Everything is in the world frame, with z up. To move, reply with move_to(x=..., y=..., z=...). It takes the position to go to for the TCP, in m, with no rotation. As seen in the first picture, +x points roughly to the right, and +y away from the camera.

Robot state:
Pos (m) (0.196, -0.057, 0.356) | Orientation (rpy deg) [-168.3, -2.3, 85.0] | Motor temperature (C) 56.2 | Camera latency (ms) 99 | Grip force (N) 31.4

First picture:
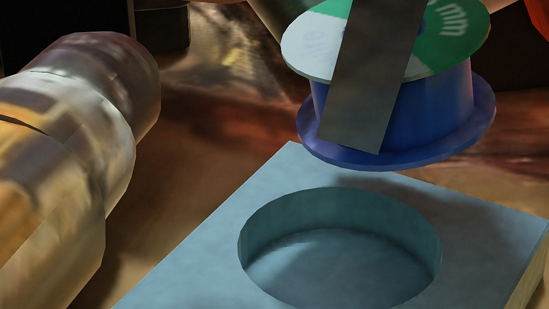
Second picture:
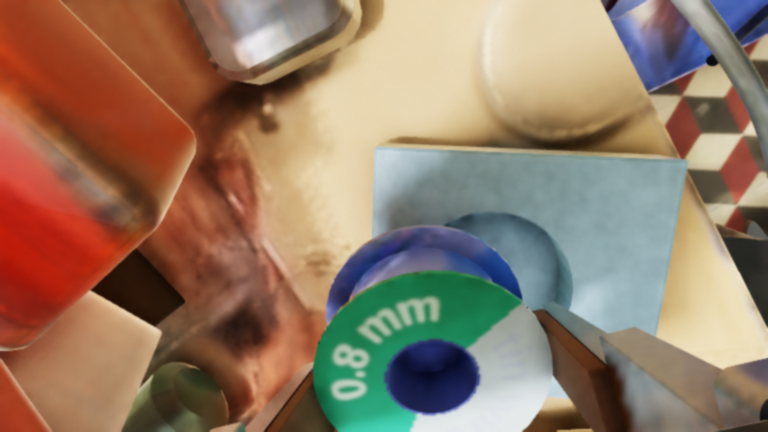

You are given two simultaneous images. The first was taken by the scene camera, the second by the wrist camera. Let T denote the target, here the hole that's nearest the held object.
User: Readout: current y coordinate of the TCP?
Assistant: -0.057
